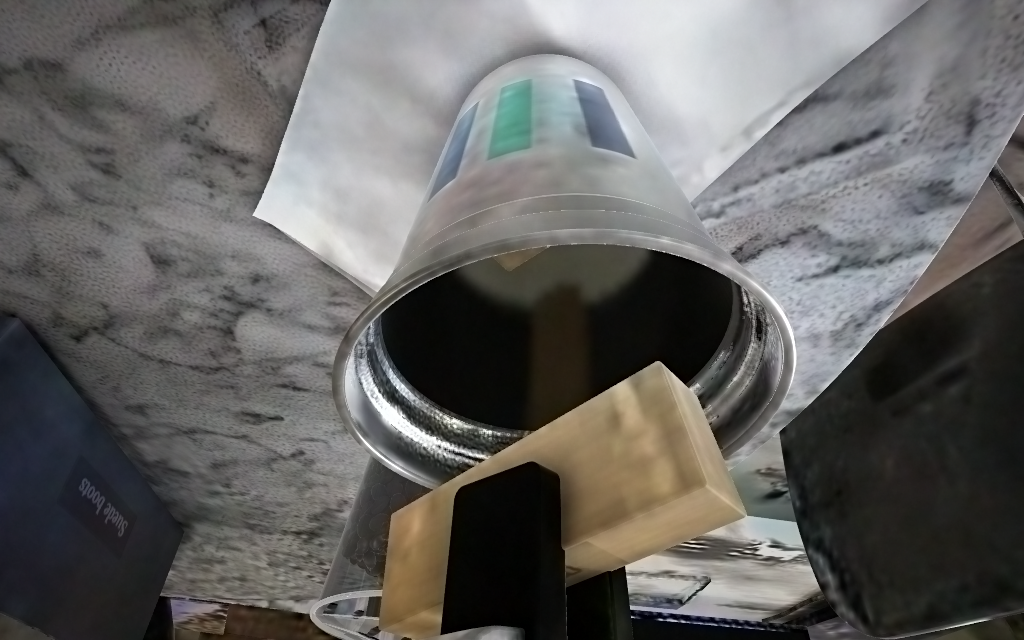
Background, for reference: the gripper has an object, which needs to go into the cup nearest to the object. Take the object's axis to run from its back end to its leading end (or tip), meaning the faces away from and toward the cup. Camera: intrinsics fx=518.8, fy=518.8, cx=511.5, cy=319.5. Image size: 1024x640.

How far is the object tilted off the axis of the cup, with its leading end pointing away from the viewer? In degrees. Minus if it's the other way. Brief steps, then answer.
If it were straight, the object would be seen about 61° from end-on
It's seen about 57° from end-on
Its back end leans 61 - 57 = 4° toward the viewer, so its leading end points away from the viewer
Final answer: +4
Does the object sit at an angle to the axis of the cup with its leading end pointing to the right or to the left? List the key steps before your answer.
Leading end at (528, 460)
10 mm back along its center line: (532, 503)
If it were straight, that would be at (528, 504)
The difference has a component of 4.3 px to the right
At about 4.93 px/mm, that's 4.3 / 4.93 = 0.9 mm
Its back end leans asin(0.9 / 10) = 5° that way, so its leading end points to the left
Final answer: Left
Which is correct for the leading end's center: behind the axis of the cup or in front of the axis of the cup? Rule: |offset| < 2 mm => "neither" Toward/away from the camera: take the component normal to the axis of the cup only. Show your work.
Leading end at (528, 460), cup at (556, 411)
Gap along the axis ≈ 9.0 mm
Pushed straight in, it lands at (528, 424)
Its miss has a component of 12.9 px away from the viewer
Scale that way ≈ 2.5 px/mm
Offset = 12.9 / 2.5 = 5.2 mm
Final answer: Behind
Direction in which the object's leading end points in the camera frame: [-0.06, -0.67, 0.74]
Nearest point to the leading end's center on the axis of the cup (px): (558, 447)
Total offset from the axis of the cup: 8.3 mm
